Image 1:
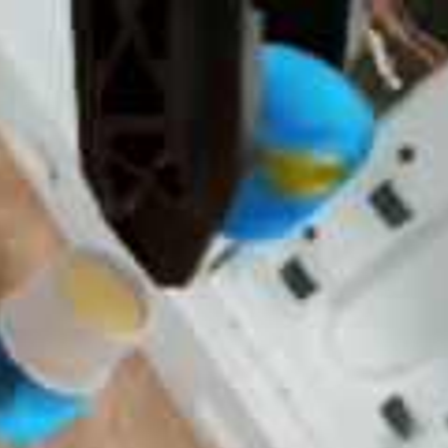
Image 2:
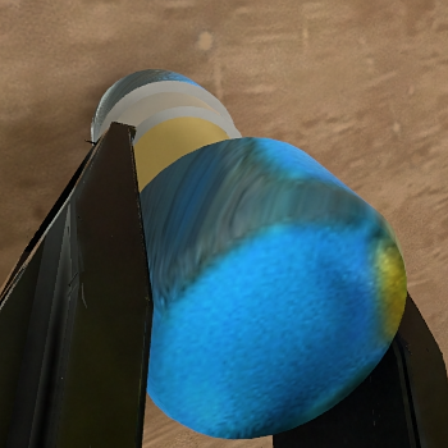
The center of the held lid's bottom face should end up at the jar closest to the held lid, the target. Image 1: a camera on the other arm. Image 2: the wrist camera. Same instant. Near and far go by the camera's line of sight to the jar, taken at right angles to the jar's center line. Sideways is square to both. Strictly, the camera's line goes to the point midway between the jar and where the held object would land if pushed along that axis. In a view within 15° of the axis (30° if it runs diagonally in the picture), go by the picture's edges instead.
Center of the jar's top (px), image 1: [104, 292]
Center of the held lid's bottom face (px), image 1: [227, 178]
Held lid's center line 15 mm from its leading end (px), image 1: [281, 119]
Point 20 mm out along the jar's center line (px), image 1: [171, 230]
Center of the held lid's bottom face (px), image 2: [232, 247]
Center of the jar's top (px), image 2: [185, 174]
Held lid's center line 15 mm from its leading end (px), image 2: [276, 313]
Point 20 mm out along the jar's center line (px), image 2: [210, 210]
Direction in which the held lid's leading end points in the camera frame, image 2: [-0.37, -0.40, 0.84]
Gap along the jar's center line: 34 mm
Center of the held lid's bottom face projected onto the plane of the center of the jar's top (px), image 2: [182, 173]
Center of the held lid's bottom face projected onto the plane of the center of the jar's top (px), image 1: [105, 291]

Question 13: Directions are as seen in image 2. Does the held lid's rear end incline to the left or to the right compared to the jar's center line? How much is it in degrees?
Right, 4°

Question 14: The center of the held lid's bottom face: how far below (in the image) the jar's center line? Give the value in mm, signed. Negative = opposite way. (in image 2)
0

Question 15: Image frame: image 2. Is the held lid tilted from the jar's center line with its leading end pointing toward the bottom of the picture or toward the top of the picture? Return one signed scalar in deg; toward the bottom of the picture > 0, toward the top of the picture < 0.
-7

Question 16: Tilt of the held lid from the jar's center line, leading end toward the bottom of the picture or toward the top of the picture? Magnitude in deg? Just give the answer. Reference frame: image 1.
Down, 5°

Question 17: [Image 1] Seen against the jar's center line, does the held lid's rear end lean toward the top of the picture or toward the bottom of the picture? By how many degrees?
Up, 5°
